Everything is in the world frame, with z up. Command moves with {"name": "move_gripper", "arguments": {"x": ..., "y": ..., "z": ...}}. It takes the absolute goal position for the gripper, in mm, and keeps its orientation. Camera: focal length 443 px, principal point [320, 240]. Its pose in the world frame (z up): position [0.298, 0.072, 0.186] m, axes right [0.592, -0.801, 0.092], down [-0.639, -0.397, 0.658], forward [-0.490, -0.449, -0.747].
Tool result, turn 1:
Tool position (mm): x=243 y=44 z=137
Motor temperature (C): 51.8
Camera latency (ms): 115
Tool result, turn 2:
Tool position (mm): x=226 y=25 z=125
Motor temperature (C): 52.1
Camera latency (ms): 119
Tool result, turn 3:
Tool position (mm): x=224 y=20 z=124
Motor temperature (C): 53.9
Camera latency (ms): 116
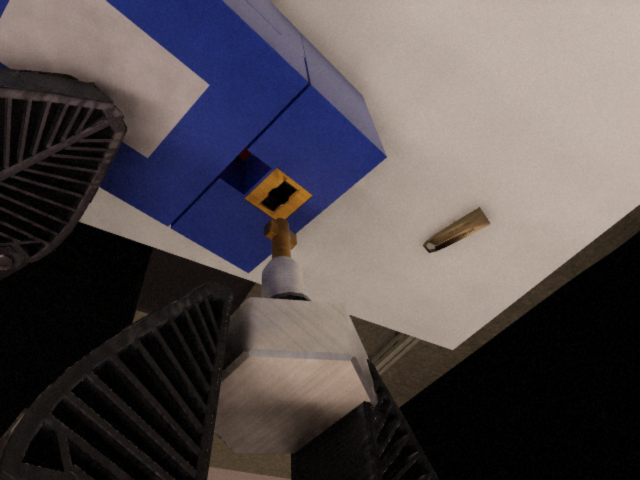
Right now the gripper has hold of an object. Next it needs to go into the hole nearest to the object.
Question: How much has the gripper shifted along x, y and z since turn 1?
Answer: x=-19 y=-24 z=-13
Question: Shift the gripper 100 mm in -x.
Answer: {"name": "move_gripper", "arguments": {"x": 124, "y": 20, "z": 124}}
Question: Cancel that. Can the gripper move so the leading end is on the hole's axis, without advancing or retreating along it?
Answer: {"name": "move_gripper", "arguments": {"x": 224, "y": 20, "z": 124}}
